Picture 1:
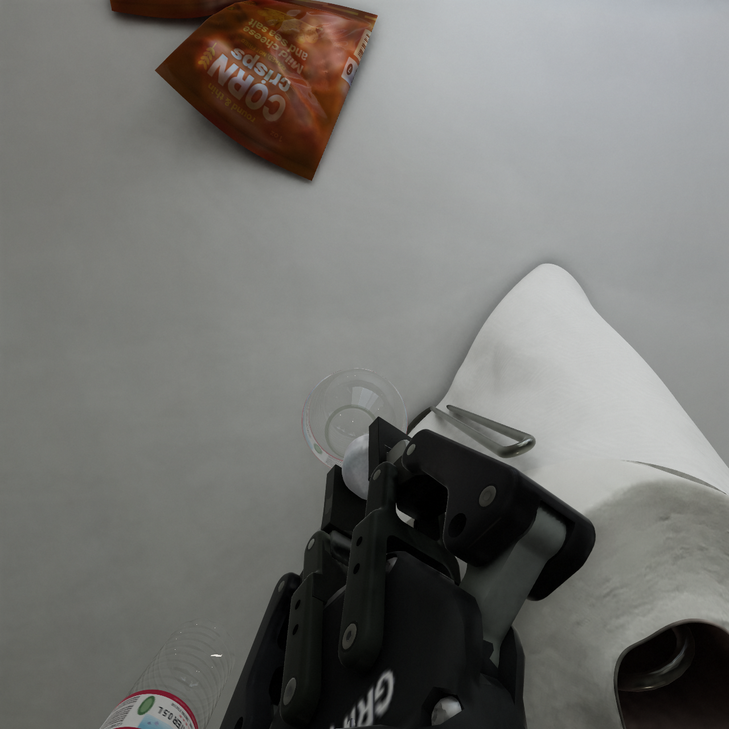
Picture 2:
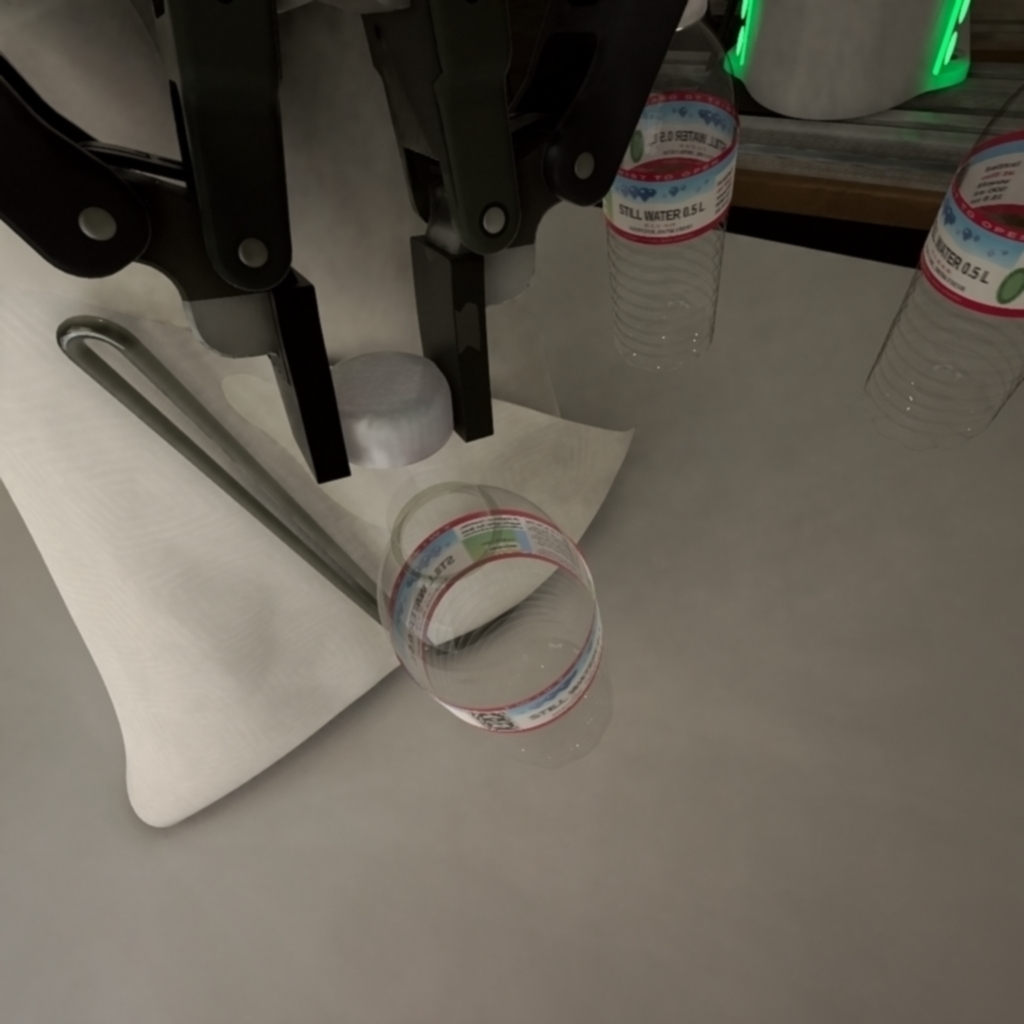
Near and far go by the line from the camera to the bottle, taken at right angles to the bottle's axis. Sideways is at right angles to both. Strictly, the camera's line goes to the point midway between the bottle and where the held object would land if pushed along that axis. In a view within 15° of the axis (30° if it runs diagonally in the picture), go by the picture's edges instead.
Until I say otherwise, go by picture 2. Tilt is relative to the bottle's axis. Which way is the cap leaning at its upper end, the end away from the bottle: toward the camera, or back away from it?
Back away from it
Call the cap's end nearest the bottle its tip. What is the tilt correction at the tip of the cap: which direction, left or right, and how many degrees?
Right, 18°
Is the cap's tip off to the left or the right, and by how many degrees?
The left, 18°
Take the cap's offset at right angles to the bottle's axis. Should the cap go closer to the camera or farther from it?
Closer
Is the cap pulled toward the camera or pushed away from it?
pushed
